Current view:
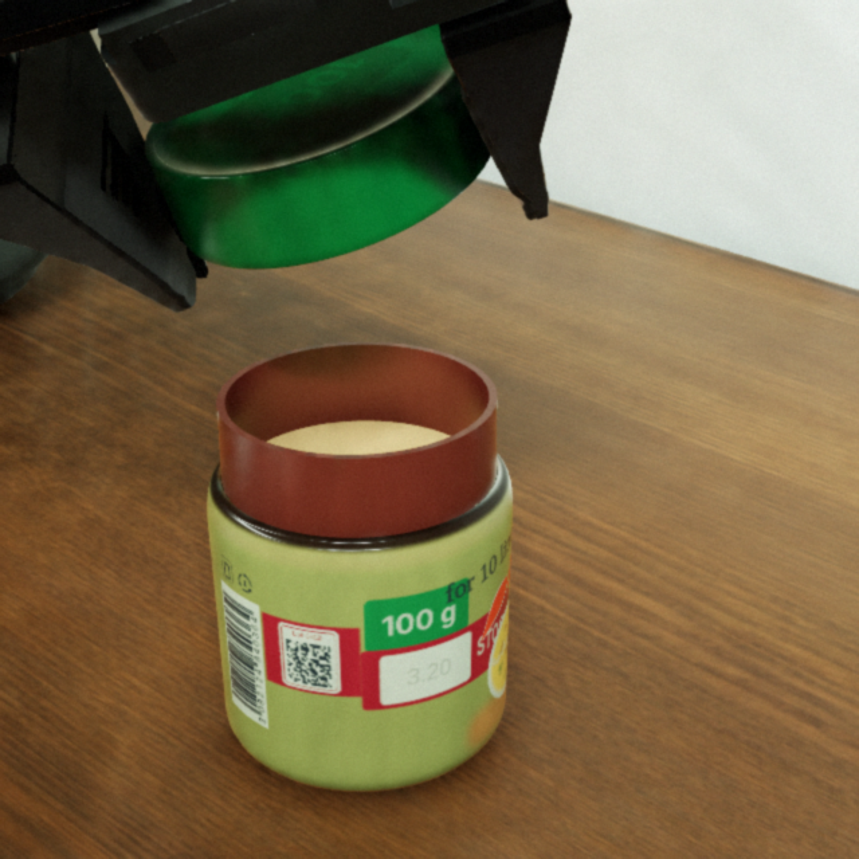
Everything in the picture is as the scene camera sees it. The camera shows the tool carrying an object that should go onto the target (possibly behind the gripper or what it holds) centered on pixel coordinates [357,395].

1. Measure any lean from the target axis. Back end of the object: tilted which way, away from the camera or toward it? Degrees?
Toward the camera, 8.2°
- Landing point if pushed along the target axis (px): (343, 383)
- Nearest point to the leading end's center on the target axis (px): (351, 188)
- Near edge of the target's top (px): (359, 459)
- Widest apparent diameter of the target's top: 280 px
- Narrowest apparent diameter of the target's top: 116 px
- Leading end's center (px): (336, 179)
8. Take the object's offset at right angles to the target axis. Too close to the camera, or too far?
Too far.
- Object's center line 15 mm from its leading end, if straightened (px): (334, 106)
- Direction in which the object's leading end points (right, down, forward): [0.28, 0.79, 0.55]
